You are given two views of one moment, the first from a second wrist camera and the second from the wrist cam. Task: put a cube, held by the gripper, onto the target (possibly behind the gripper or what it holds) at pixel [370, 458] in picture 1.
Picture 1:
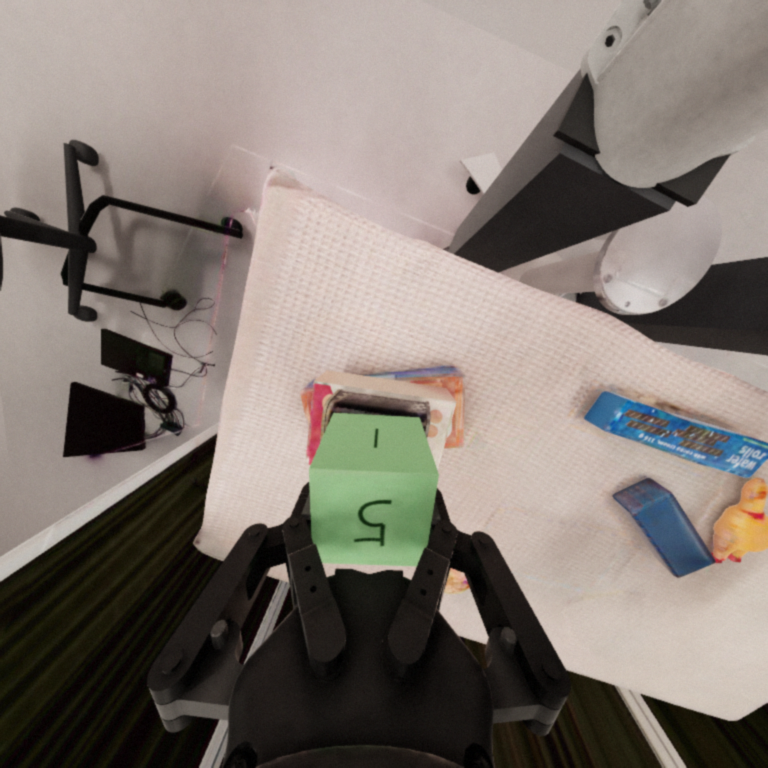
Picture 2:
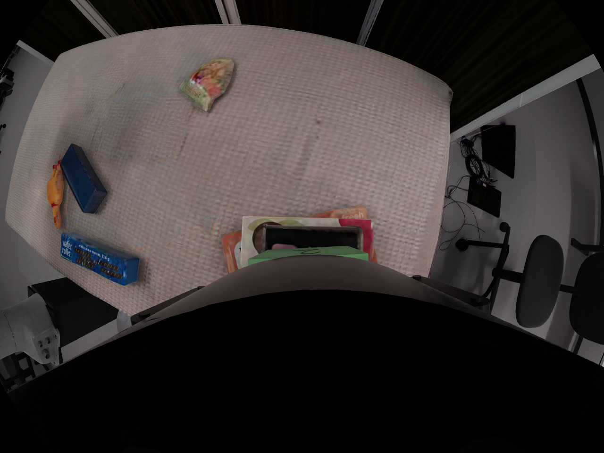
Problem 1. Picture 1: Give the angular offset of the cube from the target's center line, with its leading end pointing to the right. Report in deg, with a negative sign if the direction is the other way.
-3
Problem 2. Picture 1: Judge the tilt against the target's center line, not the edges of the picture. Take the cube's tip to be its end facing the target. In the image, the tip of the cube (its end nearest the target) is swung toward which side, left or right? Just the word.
left
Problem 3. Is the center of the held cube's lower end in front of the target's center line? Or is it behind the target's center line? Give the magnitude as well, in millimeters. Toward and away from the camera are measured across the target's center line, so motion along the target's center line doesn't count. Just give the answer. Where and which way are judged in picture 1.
in front, 9 mm
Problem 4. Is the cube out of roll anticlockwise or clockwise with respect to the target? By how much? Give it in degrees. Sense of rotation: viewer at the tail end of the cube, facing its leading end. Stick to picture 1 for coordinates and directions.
anticlockwise, 4°
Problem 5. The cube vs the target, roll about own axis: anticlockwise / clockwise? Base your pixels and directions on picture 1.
anticlockwise
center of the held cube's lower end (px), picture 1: x=374, y=452
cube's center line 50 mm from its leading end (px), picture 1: x=372, y=496
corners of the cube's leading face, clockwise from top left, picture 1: x=333, y=412, x=420, y=417, x=411, y=487, x=333, y=484
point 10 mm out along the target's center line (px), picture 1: x=369, y=465
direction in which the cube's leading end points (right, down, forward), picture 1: [-0.01, -0.31, 0.95]
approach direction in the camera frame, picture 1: [0.04, -0.29, 0.96]
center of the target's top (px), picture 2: x=312, y=276
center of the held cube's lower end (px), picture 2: x=309, y=287
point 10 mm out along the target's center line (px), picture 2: x=313, y=279
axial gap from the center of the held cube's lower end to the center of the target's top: 3 mm
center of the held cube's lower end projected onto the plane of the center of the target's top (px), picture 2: x=309, y=286
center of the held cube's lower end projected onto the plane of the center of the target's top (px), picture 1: x=374, y=450
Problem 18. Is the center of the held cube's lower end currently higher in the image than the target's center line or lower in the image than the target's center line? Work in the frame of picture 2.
lower
